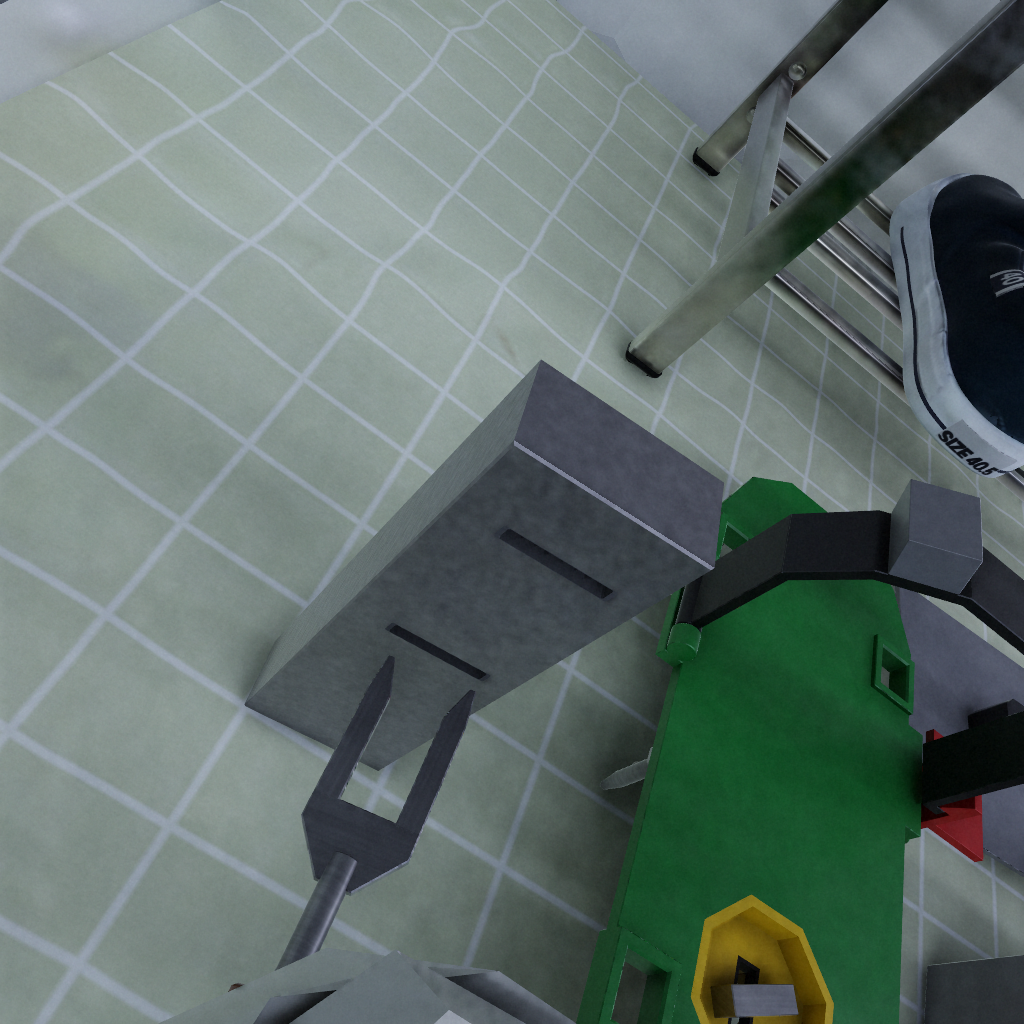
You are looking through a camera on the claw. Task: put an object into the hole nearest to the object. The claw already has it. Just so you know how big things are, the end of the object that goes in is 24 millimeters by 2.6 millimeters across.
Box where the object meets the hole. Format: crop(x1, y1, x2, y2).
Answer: crop(190, 480, 730, 1020)
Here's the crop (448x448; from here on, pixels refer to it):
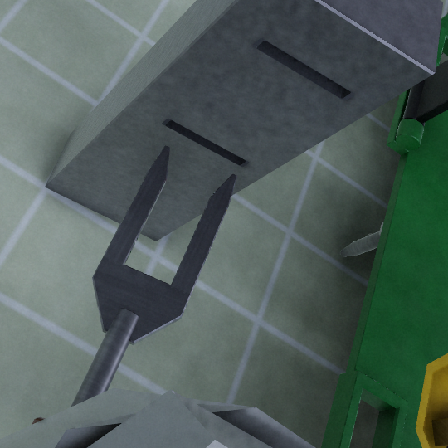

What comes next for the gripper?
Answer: Tilt the object's back end 6° to the right, pivoting on its leading end. Turn it 21° clockwise, as seen from its back end. Then slide it straight in.

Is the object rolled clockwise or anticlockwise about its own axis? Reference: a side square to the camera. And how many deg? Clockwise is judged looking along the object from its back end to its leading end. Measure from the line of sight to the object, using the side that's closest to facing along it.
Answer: 5° anticlockwise
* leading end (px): (200, 162)
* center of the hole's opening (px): (206, 143)
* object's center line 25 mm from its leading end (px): (163, 240)
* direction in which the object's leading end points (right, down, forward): [0.33, -0.70, 0.63]
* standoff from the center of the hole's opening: 6.1 mm
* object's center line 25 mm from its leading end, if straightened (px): (173, 244)
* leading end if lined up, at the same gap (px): (199, 161)
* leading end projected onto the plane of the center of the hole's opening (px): (206, 143)
